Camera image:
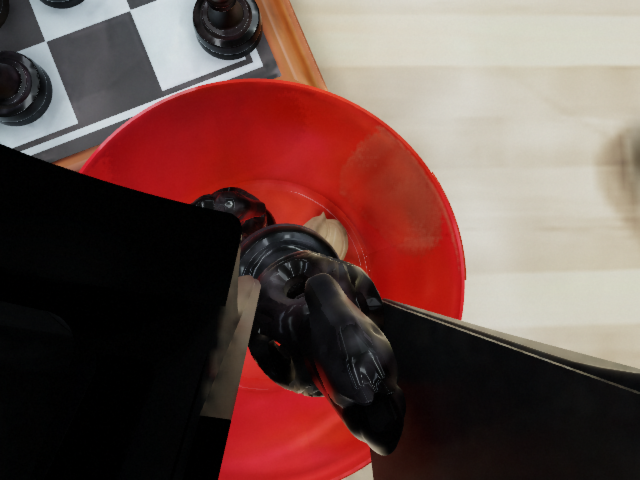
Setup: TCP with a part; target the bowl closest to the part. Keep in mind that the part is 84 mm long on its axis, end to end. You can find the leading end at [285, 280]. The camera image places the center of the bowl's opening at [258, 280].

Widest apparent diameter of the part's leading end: 116 px
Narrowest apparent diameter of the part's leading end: 113 px
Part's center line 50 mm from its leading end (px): [316, 324]
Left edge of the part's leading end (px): [226, 281]
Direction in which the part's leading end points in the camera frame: [-0.17, -0.08, 0.98]
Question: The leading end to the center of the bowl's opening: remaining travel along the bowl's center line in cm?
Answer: Unclear from nearly end-on: roughly 2.40 to 4.30 cm. A side view would settle it.
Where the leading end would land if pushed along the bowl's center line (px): [285, 281]
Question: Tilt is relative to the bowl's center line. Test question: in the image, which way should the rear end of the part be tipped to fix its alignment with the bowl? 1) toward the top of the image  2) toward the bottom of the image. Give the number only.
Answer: 1
